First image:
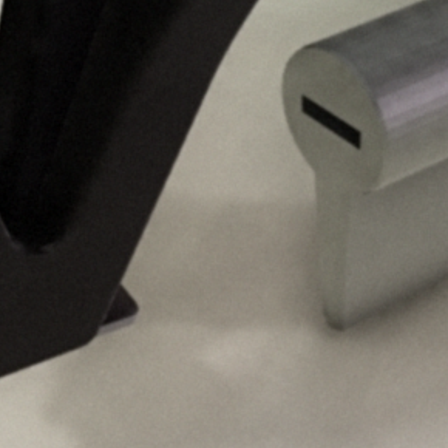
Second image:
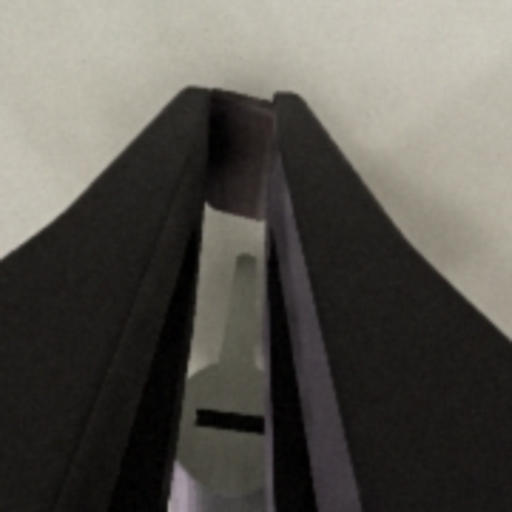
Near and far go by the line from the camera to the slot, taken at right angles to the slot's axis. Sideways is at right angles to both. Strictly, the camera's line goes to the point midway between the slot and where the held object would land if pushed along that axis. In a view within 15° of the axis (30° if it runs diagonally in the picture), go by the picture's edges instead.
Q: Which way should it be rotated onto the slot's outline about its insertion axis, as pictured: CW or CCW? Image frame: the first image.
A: CCW

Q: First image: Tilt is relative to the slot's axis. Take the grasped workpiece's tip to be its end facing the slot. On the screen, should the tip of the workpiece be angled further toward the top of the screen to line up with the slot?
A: Yes

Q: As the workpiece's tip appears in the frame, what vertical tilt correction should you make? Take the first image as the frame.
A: Tip tilted up

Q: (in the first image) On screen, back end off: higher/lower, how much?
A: Higher, 6°

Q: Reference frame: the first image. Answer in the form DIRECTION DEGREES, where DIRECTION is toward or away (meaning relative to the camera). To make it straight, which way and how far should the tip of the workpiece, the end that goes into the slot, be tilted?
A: toward 5

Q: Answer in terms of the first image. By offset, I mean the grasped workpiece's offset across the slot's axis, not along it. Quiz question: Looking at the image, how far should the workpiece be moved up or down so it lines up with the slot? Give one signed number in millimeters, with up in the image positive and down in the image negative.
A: +7.3 mm

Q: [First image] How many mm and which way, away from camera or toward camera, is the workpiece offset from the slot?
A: 5.8 mm away from the camera.

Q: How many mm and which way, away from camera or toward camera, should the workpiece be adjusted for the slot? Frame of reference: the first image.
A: 5.8 mm toward the camera.

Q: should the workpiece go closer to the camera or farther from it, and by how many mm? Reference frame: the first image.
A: closer to the camera, 5.8 mm
